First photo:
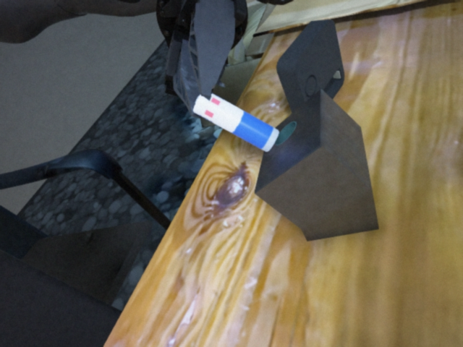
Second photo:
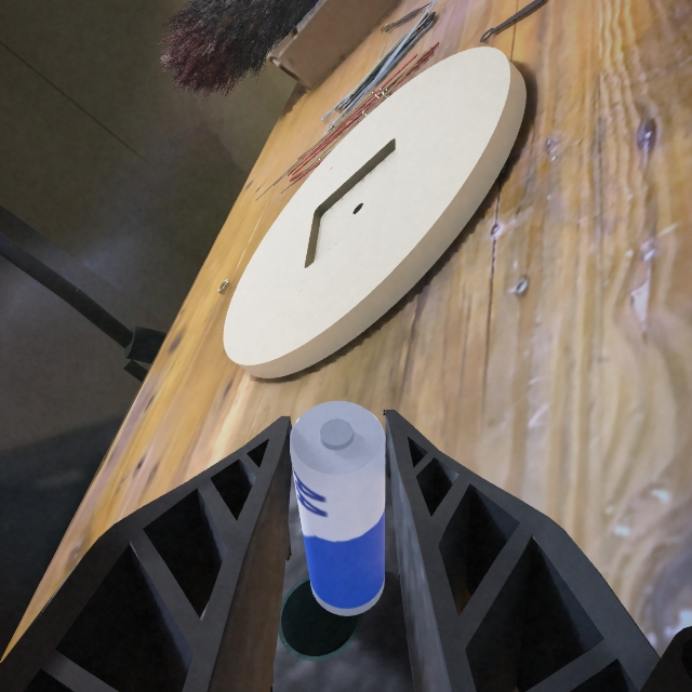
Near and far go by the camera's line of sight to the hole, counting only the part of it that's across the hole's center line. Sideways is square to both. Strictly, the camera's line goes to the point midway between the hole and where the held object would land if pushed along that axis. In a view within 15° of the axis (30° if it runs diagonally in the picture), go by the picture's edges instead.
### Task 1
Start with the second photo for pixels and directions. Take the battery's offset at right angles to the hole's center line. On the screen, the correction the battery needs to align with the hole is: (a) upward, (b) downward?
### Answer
(b) downward
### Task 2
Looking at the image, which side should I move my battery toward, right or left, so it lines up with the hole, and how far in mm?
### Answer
Left, 6.3 mm
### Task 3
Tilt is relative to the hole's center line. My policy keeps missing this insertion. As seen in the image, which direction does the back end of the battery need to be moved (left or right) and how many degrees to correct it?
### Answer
Left, 14 degrees
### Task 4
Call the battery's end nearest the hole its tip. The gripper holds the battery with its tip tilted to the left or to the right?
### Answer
The tip is tilted to the left.
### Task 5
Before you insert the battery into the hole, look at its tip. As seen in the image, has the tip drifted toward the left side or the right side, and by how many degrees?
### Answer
The left side, 14 degrees
